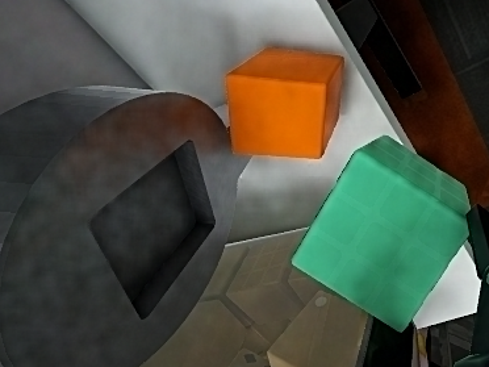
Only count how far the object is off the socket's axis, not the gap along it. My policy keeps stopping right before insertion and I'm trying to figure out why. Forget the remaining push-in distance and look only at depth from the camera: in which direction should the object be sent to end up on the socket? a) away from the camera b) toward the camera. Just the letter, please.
a
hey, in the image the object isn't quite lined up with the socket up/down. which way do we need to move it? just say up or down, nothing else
down
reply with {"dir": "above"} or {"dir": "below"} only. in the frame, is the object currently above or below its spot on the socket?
{"dir": "above"}
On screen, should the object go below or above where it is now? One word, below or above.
below
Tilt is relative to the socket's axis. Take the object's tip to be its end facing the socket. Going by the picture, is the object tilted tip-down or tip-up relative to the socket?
tip-up
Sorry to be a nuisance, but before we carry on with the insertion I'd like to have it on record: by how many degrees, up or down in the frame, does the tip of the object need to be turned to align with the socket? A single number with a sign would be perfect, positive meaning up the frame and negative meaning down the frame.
-27°
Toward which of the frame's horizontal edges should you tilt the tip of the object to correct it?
Toward the bottom edge
